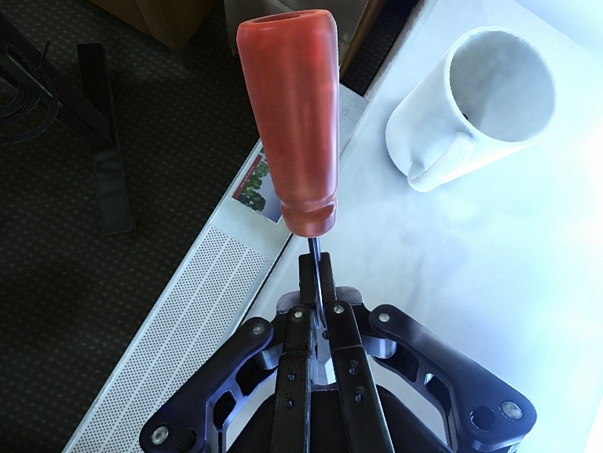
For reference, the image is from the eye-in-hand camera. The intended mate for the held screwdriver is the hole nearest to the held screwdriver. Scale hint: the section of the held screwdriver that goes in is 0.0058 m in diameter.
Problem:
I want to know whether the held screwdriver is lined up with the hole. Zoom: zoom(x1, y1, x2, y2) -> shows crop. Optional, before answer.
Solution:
zoom(280, 290, 380, 390)
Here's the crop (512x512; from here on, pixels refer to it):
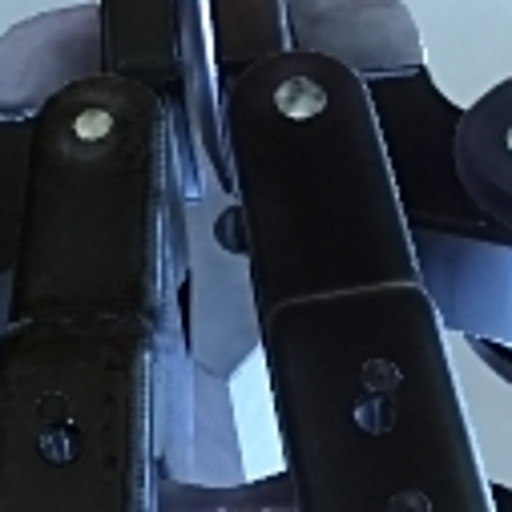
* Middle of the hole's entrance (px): (252, 227)
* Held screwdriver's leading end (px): (230, 187)
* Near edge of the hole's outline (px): (256, 250)
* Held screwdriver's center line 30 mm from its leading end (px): (211, 45)
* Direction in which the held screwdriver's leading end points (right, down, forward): [0.13, 0.77, 0.62]
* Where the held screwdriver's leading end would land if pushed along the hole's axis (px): (235, 217)

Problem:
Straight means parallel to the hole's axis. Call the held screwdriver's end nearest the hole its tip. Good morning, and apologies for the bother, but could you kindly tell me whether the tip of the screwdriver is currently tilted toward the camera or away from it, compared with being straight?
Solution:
Away

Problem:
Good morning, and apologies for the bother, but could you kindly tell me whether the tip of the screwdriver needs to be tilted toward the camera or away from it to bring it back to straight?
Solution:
Toward

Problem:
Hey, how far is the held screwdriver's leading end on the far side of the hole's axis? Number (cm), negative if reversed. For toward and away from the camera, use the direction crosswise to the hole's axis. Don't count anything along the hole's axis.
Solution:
0.2

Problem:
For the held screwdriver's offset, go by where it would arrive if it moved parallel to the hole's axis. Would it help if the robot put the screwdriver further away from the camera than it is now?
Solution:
No
